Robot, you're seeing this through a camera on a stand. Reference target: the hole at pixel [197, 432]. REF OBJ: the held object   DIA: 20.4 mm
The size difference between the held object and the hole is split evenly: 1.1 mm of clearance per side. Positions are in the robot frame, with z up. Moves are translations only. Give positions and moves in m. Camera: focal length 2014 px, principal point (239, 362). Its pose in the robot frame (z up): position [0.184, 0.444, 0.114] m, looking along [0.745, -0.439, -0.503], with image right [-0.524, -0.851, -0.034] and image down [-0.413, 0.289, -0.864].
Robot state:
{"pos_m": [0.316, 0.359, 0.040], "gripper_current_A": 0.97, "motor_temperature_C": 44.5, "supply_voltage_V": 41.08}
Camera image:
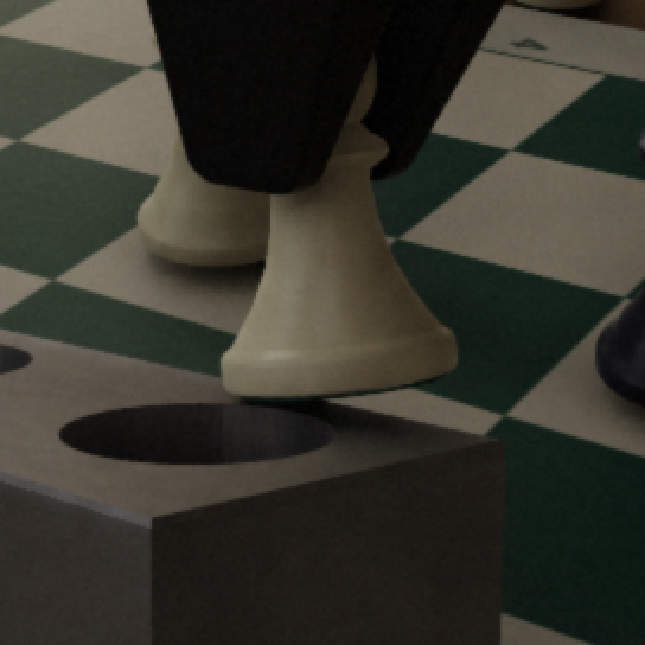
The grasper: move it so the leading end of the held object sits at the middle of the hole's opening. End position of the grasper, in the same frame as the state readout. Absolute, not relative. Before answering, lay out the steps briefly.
Now at [0.316, 0.359, 0.040]
Move by [-0.003, 0.016, 0.003]
x: 0.316 - 0.003 = 0.313
y: 0.359 + 0.016 = 0.375
z: 0.040 + 0.003 = 0.043
Answer: [0.313, 0.375, 0.043]
